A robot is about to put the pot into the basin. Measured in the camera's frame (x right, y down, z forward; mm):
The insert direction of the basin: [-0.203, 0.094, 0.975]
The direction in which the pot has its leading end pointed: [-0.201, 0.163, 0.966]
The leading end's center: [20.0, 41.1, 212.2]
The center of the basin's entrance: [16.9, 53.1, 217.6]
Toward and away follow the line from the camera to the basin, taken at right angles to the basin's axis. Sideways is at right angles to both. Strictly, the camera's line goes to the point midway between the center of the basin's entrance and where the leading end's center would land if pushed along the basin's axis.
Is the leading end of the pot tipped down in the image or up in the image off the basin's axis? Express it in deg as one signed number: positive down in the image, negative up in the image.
+3.6
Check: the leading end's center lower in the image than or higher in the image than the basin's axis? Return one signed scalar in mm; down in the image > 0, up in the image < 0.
-11
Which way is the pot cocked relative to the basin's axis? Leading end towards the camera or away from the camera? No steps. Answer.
away
